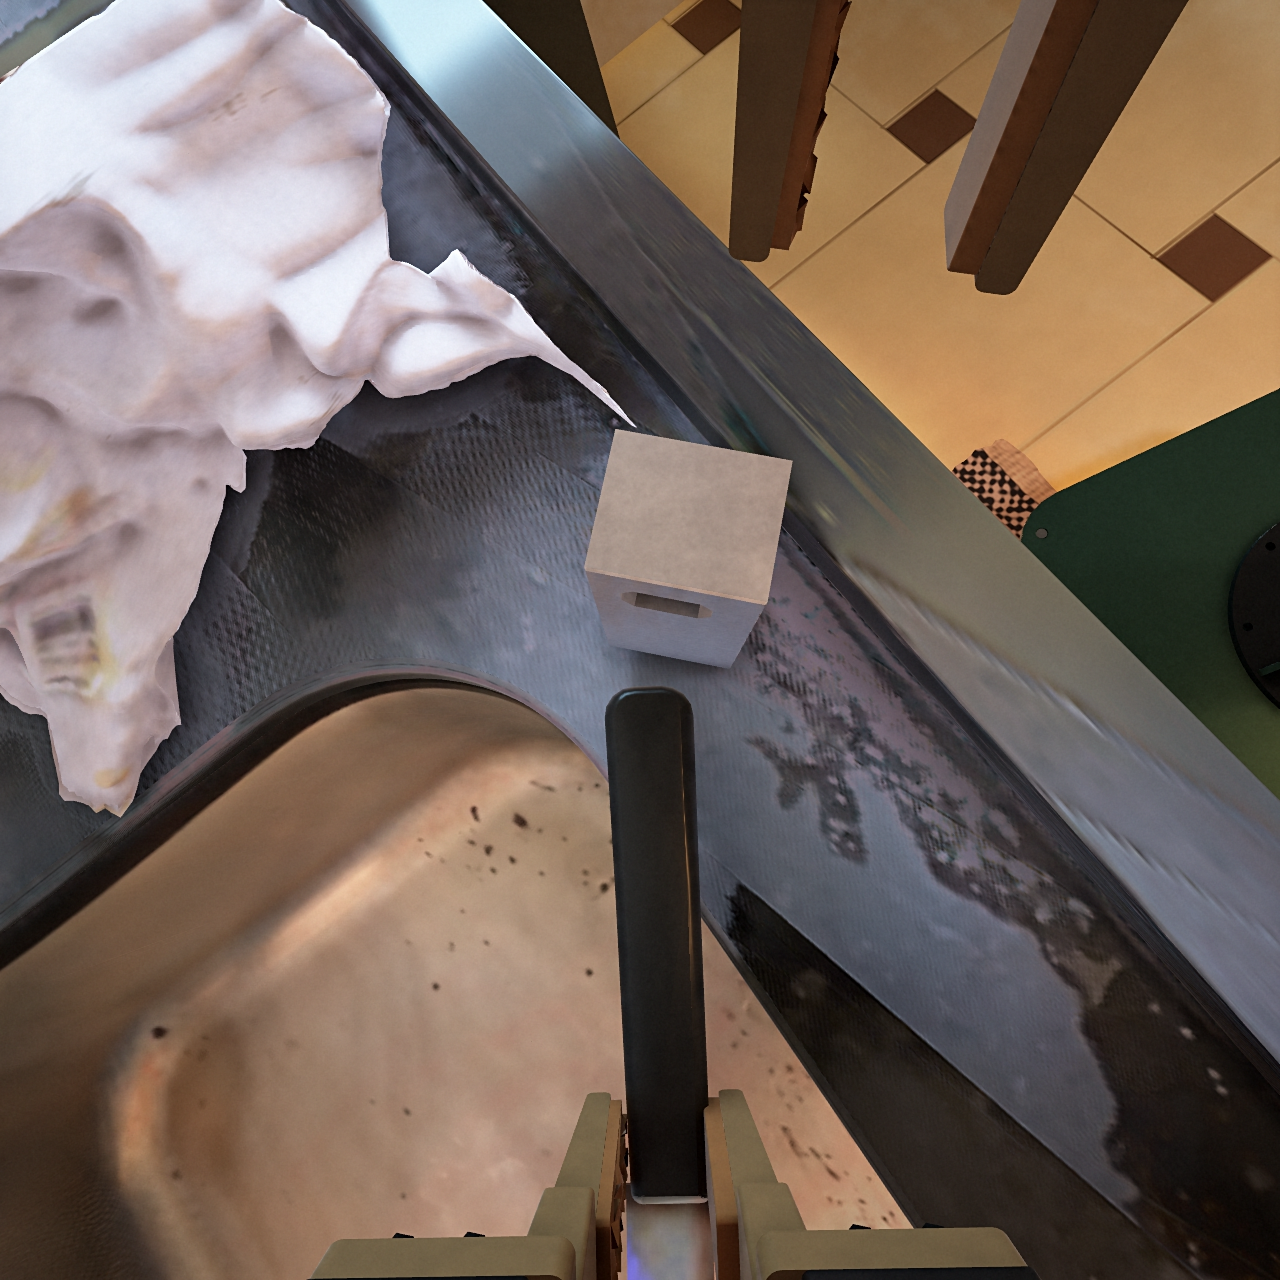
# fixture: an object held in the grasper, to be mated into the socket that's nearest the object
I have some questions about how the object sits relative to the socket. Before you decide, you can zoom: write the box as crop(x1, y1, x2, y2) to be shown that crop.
crop(390, 550, 940, 1100)
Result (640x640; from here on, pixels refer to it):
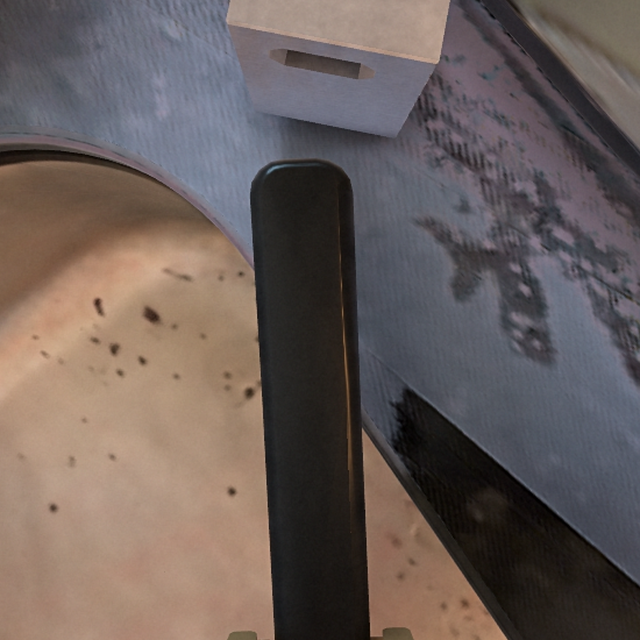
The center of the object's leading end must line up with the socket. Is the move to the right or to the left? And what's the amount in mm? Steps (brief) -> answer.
Leading end at (299, 160), socket at (321, 64)
Gap along the axis ≈ 17.7 mm
Pushed straight in, it lands at (318, 64)
Its miss has a component of 2.6 px to the left
Scale that way ≈ 5.61 px/mm
Offset = 2.6 / 5.61 = 0.5 mm
Final answer: 0.5 mm right
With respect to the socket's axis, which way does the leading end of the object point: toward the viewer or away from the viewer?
Away
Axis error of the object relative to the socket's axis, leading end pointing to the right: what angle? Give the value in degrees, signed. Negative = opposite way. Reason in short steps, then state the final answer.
Leading end at (299, 160)
50 mm back along its center line: (312, 465)
If it were straight, that would be at (238, 456)
The difference has a component of 73.8 px to the right
At about 6.15 px/mm, that's 73.8 / 6.15 = 12.0 mm
Its back end leans asin(12.0 / 50) = 14° that way, so its leading end points to the left
Final answer: -14
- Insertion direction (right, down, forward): [0.20, -0.96, 0.19]
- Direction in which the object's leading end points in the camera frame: [-0.04, -0.97, 0.26]
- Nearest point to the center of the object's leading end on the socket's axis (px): (301, 161)
